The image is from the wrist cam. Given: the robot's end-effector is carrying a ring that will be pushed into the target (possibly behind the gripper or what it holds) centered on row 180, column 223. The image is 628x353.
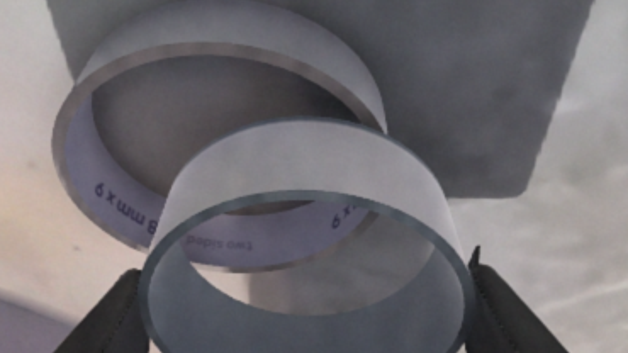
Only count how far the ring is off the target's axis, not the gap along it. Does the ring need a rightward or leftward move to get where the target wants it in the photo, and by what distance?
Leftward, 18.7 mm

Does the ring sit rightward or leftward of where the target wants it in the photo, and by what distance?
Rightward, 18.7 mm

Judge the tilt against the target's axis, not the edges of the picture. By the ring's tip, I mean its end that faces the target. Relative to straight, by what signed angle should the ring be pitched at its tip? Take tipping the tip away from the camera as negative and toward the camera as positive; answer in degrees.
+8°

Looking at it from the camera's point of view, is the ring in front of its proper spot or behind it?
behind
